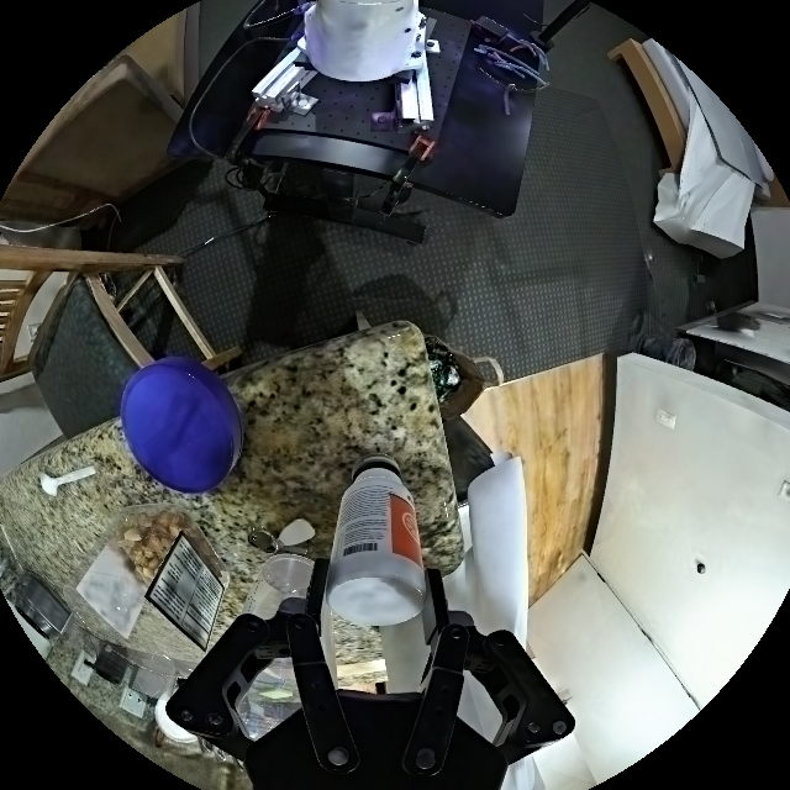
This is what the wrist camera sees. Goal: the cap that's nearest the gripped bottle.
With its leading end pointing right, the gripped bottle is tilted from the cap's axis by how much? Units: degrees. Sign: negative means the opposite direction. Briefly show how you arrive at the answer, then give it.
Leading end at [378, 488]
50 mm back along its center line: [377, 533]
If it were straight, that would be at [385, 534]
The difference has a component of 8.0 px left
At about 1.62 px/mm, that's 8.0 / 1.62 = 4.9 mm
Its tail end leans asin(4.9 / 50) = 6° that way, so its leading end points right
Answer: 6
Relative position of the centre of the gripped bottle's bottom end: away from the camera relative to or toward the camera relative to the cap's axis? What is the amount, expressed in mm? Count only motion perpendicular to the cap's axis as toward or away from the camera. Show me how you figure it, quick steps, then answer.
Leading end at [378, 488], cap at [377, 482]
Gap along the axis ≈ 12.7 mm
Pushed straight in, it lands at [376, 479]
Its miss has a component of 3.3 px toward the camera
Scale that way ≈ 1.03 px/mm
Offset = 3.3 / 1.03 = 3.2 mm
Answer: Toward, 3.2 mm
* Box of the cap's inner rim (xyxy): [353, 462, 400, 500]
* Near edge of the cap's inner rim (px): [374, 462]
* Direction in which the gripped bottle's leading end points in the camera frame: [-0.03, -0.30, 0.95]
